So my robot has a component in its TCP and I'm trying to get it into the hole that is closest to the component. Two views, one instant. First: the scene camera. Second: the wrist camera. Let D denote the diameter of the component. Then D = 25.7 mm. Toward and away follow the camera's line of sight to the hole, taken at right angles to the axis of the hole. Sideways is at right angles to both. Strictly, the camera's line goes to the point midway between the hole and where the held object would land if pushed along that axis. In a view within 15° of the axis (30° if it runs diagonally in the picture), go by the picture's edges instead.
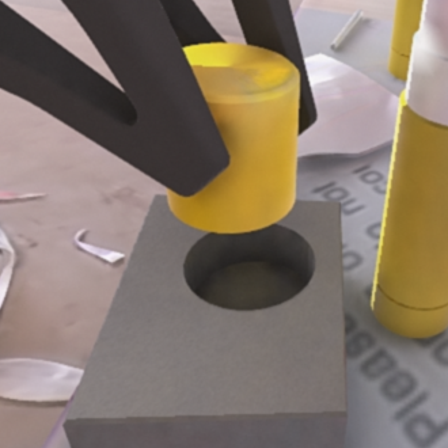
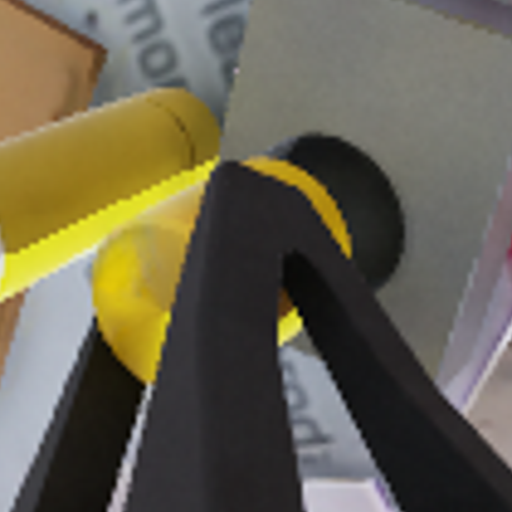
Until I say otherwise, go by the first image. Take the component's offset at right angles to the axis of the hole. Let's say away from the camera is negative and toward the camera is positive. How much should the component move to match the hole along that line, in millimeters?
-5.4 mm
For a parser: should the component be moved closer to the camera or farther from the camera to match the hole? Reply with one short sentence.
It should be moved farther from the camera.
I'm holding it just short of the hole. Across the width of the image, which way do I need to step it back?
To the right.
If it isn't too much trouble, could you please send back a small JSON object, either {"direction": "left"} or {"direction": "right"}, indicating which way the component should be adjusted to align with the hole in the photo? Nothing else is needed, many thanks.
{"direction": "right"}
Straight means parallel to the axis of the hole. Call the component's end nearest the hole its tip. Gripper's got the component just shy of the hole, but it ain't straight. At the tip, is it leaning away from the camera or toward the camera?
Toward
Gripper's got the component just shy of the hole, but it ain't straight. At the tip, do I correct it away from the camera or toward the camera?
Away
